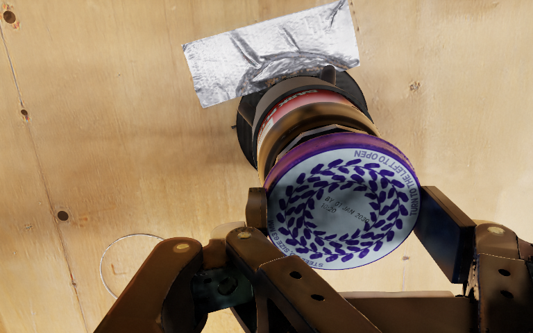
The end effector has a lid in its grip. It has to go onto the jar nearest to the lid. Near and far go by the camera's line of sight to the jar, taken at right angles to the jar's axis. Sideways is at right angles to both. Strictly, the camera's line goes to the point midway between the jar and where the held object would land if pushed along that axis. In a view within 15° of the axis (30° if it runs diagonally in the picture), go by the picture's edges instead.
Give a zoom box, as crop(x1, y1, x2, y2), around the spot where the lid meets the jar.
crop(170, 33, 470, 333)
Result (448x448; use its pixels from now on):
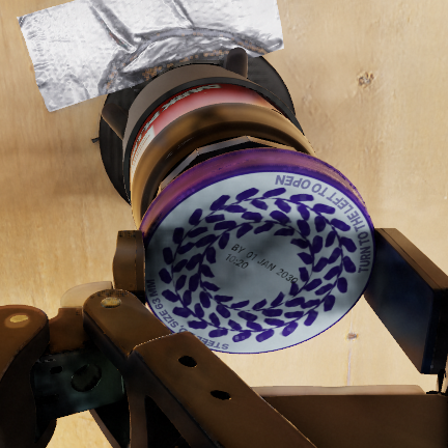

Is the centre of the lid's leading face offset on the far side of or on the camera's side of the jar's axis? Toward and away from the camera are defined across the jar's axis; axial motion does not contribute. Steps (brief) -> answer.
Leading end at (251, 250), jar at (244, 235)
Gap along the axis ≈ 16.4 mm
Pushed straight on, it lands at (241, 229)
Its miss has a component of 7.1 px towards the camera
Scale that way ≈ 2.92 px/mm
Offset = 7.1 / 2.92 = 2.4 mm
Answer: Camera's side

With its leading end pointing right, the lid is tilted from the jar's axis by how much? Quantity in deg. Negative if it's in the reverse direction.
5

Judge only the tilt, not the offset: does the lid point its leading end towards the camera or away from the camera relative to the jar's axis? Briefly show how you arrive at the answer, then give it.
Leading end at (251, 250)
10 mm back along its center line: (257, 273)
If it were straight, that would be at (258, 266)
The difference has a component of 6.7 px away from the camera
At about 3.3 px/mm, that's 6.7 / 3.3 = 2.0 mm
Its tail end leans asin(2.0 / 10) = 12° that way, so its leading end points towards the camera
Answer: Towards
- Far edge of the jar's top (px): (279, 311)
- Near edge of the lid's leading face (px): (206, 158)
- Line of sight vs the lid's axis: 39°
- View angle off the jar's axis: 25°
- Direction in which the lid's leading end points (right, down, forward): [-0.02, -0.53, 0.85]
